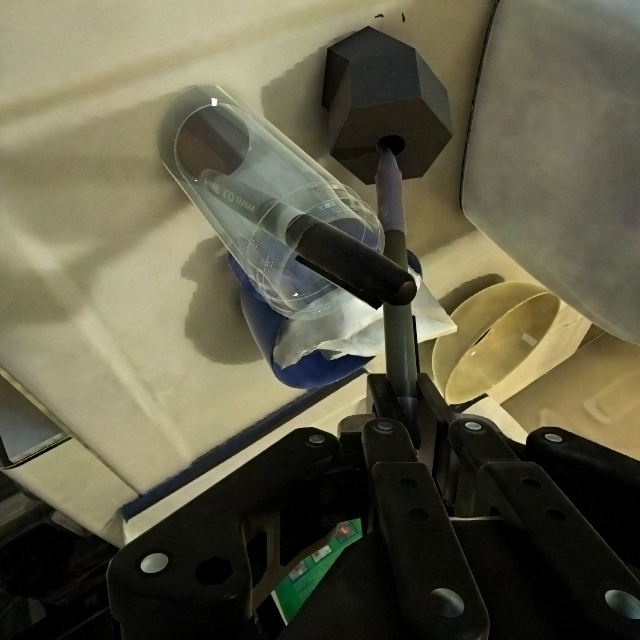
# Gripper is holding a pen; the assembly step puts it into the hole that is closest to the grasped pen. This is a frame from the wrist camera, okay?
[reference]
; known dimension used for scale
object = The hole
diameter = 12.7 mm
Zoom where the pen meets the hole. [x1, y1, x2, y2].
[310, 120, 420, 230]
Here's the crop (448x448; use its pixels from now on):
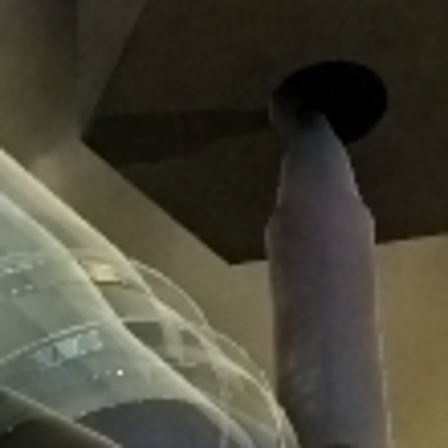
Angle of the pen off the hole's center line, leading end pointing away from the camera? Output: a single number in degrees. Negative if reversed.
3
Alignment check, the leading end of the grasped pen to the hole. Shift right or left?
Right
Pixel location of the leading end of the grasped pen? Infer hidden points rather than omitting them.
(312, 120)
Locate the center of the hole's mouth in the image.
(327, 106)
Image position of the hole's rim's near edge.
(324, 61)
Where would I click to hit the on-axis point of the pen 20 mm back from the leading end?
(321, 259)
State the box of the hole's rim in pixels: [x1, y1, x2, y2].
[269, 61, 387, 148]
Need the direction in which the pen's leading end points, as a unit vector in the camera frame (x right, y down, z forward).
[0.02, -0.89, 0.46]
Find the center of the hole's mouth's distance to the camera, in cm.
22.5 cm
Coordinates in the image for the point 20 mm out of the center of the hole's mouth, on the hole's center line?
(340, 251)
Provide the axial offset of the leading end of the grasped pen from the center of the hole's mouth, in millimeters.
1.8
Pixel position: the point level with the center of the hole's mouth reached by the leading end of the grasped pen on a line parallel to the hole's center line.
(311, 107)
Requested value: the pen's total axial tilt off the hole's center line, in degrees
3
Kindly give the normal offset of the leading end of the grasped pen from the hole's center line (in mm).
1.8
